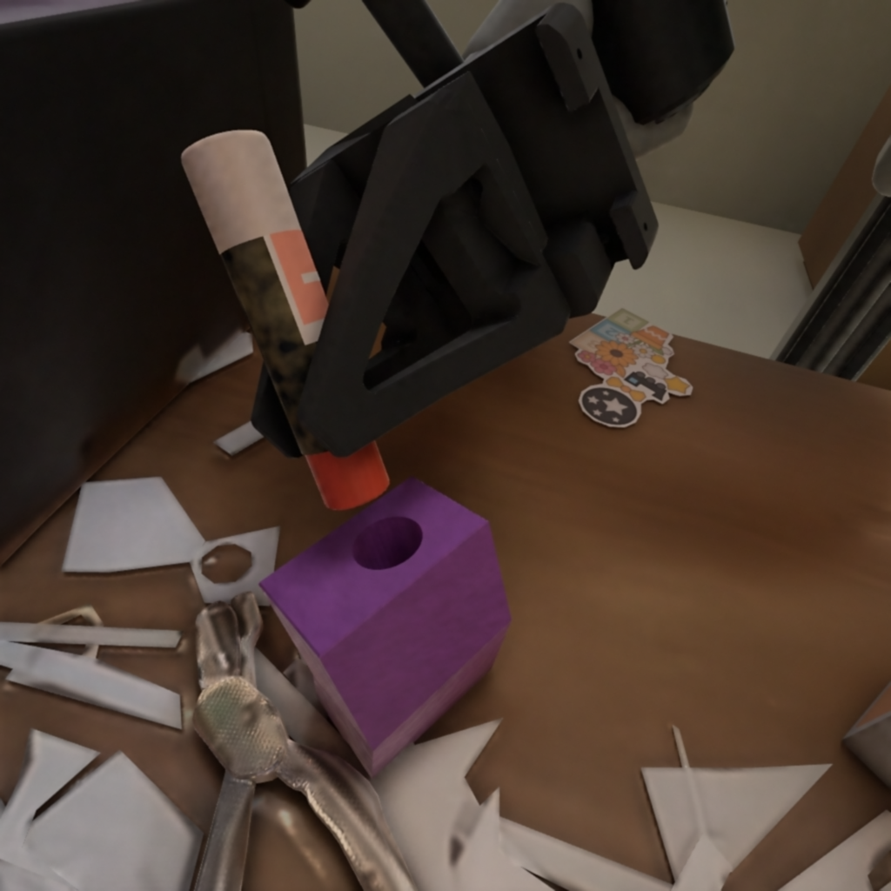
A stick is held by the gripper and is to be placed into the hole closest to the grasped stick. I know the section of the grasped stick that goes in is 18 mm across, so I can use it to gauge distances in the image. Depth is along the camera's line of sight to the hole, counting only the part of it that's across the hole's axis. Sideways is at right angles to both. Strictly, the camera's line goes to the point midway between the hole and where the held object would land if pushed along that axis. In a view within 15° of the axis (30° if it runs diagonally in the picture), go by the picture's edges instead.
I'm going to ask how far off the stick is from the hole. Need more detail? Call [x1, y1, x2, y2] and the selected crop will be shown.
[60, 240, 540, 720]
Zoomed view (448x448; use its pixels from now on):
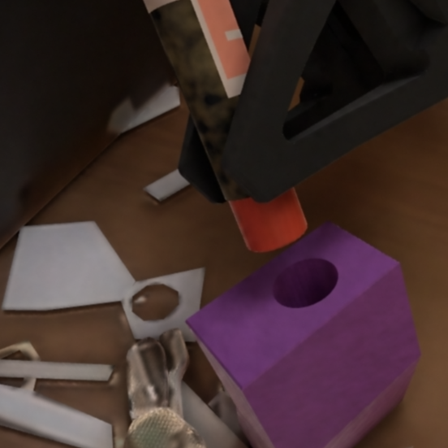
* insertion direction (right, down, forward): [0.21, 0.80, 0.56]
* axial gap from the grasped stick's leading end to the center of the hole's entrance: 13.9 mm
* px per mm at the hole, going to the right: 3.7
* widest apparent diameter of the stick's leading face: 64 px
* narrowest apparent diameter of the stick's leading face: 20 px
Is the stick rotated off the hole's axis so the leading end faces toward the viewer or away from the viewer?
toward
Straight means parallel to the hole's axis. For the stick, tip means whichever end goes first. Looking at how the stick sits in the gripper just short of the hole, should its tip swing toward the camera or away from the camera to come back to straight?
Its tip should swing 18° away from the camera.
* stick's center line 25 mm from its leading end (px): [244, 151]
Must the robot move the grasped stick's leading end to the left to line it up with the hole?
no
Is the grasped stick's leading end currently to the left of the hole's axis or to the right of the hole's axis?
left
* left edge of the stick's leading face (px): [248, 250]
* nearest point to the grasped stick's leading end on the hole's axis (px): [290, 244]
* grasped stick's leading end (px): [278, 238]
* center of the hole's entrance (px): [305, 281]
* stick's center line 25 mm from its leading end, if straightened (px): [247, 160]
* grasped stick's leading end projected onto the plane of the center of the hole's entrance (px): [293, 275]
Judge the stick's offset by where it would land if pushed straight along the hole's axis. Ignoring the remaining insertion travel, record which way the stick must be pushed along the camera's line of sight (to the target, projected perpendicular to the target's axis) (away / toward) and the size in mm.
Toward, 4.6 mm
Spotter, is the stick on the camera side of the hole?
No
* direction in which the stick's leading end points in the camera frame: [0.30, 0.91, 0.28]
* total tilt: 18°
